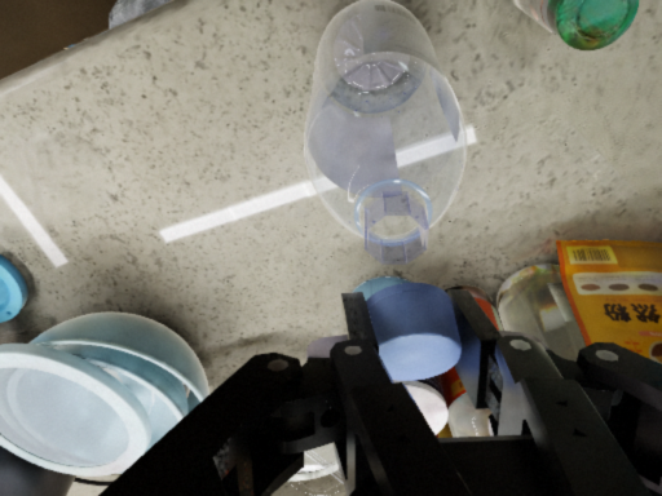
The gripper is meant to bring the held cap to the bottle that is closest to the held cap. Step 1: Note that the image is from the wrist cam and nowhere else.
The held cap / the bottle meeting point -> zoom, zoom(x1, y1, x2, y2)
zoom(300, 180, 510, 390)
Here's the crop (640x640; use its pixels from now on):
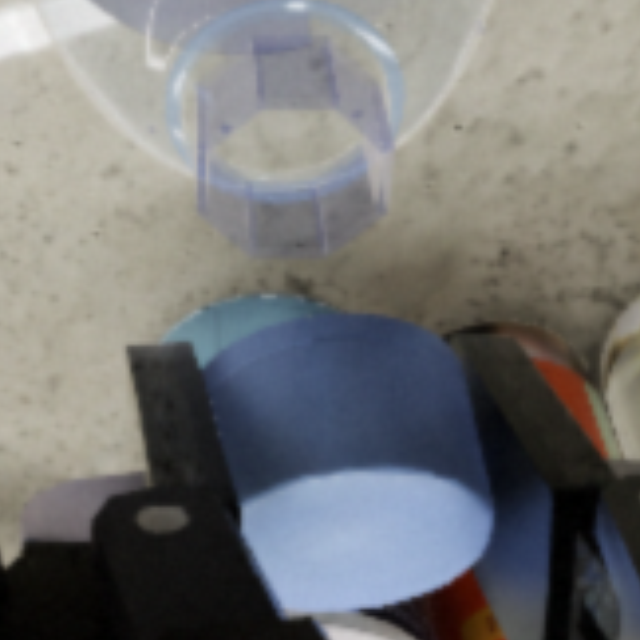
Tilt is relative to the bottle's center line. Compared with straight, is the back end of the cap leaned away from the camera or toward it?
Away from the camera
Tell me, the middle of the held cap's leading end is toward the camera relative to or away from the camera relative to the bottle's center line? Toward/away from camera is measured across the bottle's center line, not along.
away
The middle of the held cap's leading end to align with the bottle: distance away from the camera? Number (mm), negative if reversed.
-10.1
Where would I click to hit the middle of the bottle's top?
[294, 181]
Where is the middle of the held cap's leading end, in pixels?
[325, 396]
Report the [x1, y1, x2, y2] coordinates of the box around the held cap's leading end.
[187, 311, 464, 470]
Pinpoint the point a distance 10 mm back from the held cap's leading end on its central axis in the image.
[338, 475]
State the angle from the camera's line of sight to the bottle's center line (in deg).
35
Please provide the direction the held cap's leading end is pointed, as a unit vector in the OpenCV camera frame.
[-0.03, -0.74, 0.67]
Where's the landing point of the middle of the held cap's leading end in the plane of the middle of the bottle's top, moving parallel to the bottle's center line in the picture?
[305, 247]
